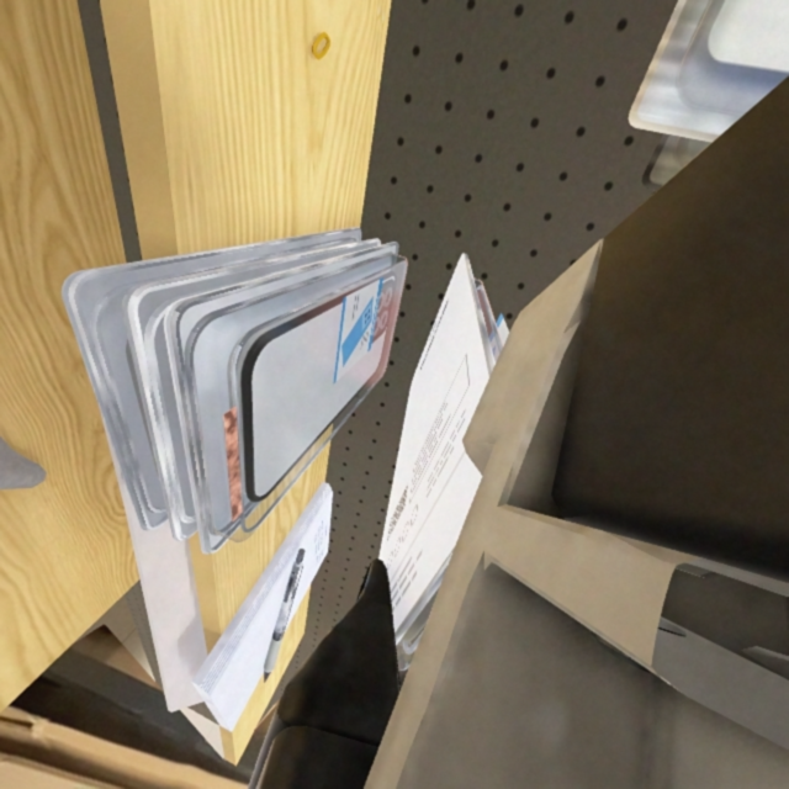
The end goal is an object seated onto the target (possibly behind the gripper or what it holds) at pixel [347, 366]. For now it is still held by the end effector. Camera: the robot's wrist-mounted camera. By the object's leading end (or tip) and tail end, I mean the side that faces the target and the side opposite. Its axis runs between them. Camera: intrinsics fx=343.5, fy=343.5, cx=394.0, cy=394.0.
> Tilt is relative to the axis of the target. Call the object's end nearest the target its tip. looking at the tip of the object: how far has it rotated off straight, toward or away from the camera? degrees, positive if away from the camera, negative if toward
-12°

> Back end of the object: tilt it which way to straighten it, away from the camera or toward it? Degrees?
Toward the camera, 12°

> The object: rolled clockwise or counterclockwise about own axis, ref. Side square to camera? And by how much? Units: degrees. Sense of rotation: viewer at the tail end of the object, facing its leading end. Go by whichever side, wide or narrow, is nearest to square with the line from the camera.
Counterclockwise, 31°

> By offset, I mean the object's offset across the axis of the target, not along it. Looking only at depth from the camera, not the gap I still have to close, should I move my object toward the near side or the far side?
Toward the far side.

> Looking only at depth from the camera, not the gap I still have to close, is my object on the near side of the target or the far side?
It's on the near side.

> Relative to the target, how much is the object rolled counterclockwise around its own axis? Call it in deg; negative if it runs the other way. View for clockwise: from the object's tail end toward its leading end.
1
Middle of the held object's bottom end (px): [427, 395]
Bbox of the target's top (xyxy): [217, 256, 410, 559]
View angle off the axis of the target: 71°
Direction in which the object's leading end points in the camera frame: [-0.95, -0.32, -0.05]
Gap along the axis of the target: 0.046 m
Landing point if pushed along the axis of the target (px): [341, 365]
